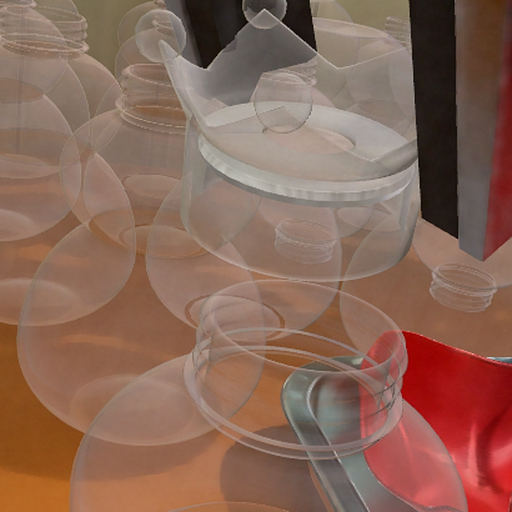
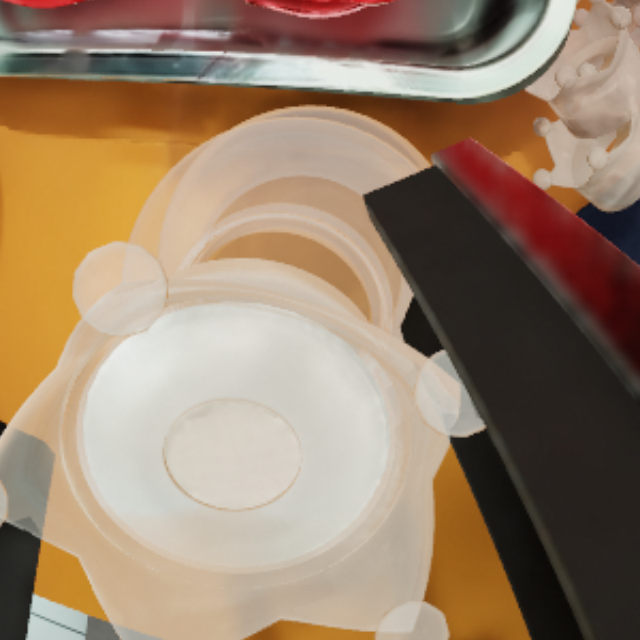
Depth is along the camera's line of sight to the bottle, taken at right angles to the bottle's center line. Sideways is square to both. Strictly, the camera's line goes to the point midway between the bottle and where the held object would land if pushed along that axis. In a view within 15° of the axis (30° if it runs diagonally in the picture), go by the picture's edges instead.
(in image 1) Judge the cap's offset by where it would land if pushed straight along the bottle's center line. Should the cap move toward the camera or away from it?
away

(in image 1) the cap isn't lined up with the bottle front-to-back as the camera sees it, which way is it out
forward, toward the camera

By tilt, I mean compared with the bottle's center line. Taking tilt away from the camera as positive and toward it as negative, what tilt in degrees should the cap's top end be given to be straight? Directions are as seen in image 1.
+8°

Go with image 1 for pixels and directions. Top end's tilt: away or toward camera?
toward

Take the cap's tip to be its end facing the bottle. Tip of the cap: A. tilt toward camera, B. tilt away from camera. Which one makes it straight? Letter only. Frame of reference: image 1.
A

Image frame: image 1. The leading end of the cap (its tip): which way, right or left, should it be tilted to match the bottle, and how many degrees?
Left, 2°

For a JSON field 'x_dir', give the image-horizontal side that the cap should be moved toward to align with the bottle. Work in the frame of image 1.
right
